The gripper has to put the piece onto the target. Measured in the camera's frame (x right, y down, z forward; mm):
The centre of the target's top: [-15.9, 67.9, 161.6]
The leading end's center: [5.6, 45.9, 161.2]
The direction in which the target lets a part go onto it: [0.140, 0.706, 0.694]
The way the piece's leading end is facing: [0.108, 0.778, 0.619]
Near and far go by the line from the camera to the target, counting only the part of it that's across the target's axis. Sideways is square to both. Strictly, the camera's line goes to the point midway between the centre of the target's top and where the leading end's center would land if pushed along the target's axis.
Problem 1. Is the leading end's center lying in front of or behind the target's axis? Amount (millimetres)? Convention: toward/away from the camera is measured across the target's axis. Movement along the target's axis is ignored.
behind, 6.4 mm
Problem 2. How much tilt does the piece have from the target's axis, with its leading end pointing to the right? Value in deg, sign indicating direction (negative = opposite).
-3.8
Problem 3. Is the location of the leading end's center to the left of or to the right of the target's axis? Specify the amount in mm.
right, 27.2 mm
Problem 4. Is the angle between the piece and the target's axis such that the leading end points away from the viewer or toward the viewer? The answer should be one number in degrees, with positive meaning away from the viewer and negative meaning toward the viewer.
-5.1
